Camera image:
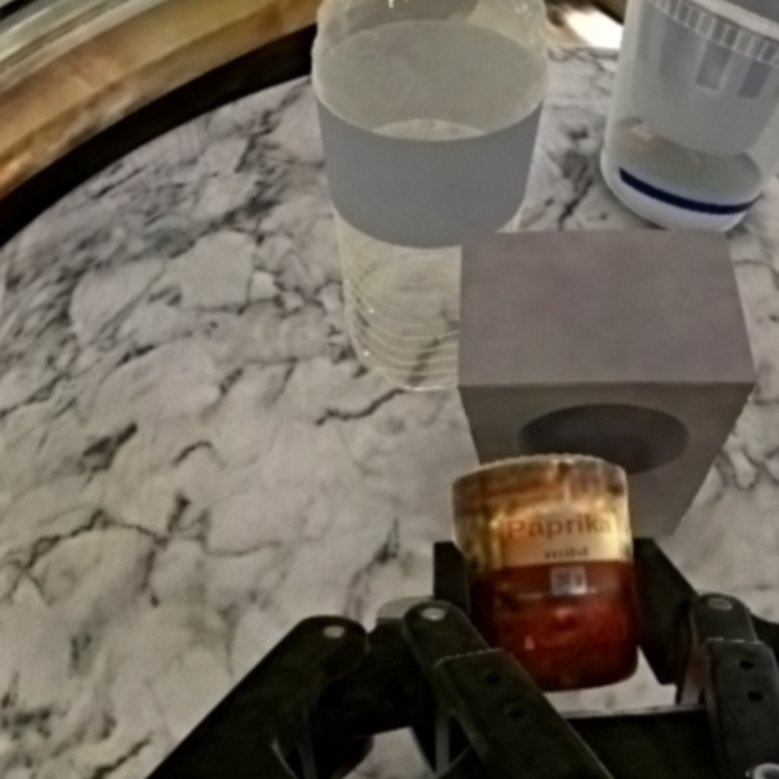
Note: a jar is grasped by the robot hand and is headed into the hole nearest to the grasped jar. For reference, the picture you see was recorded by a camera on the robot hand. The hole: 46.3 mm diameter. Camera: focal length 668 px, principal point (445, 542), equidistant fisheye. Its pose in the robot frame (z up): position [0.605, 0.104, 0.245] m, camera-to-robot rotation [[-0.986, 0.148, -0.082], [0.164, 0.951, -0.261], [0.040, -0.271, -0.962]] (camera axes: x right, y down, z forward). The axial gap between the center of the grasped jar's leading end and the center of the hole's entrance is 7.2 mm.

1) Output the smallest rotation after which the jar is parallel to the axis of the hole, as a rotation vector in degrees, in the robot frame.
[8, -2, -6]
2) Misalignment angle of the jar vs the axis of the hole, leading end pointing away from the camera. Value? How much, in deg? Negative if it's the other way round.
-9
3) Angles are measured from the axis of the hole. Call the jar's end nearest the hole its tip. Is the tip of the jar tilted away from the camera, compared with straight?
No
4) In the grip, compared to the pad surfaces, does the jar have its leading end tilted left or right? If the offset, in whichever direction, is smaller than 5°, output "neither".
neither
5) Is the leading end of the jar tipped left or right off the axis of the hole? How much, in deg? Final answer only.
Left, 4°
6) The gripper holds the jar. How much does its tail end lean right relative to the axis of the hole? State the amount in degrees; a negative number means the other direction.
4
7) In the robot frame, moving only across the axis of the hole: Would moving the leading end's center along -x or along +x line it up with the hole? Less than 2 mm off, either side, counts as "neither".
-x
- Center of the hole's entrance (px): (602, 444)
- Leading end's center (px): (536, 470)
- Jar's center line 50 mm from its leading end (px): (553, 667)
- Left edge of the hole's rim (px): (513, 447)
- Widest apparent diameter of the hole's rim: 177 px
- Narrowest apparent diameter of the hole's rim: 73 px
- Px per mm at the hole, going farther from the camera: 1.6
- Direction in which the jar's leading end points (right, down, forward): [-0.07, -0.99, 0.13]
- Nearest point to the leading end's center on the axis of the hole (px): (603, 470)
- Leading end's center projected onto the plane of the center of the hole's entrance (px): (536, 445)
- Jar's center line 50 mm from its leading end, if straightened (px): (536, 667)
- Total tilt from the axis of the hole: 10°
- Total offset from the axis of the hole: 17.4 mm
